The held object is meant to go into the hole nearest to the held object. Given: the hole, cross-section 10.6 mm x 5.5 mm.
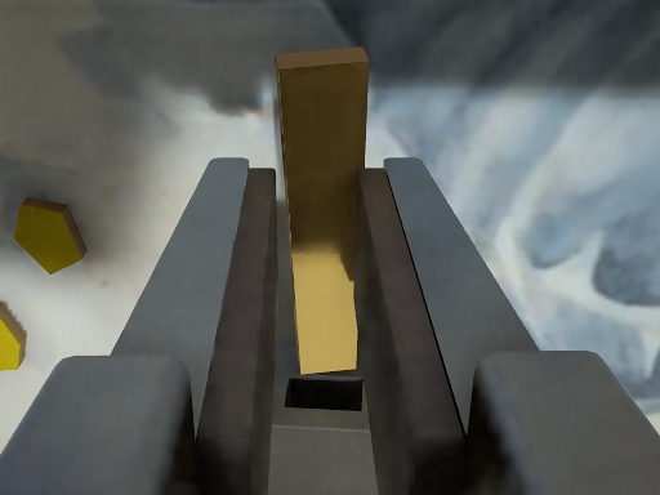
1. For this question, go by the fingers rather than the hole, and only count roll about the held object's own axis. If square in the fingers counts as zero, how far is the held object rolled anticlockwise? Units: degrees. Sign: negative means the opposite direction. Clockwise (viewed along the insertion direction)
8

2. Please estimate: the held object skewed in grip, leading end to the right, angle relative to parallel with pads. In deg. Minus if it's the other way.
1

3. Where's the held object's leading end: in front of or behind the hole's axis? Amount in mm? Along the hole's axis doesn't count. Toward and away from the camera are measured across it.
4.4 mm behind

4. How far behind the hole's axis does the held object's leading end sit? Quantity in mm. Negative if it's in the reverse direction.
4.4

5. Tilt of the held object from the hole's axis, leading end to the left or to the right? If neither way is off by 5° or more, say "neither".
neither

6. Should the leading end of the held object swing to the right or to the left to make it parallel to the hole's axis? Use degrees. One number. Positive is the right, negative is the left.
1

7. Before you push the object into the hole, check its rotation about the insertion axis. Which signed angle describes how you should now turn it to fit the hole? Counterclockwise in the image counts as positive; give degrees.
-14°

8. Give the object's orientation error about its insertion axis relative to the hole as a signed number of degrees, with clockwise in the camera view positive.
-14°

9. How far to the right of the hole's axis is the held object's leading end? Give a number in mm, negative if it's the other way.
0.4

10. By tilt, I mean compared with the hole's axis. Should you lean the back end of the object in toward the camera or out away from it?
toward
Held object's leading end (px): [326, 363]
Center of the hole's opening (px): [324, 392]
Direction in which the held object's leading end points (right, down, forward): [0.01, 0.78, 0.62]

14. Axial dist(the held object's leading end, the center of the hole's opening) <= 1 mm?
Yes
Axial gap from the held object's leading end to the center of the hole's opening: 0.6 mm
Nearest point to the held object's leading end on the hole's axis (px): [324, 389]
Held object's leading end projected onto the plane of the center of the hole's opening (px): [326, 365]
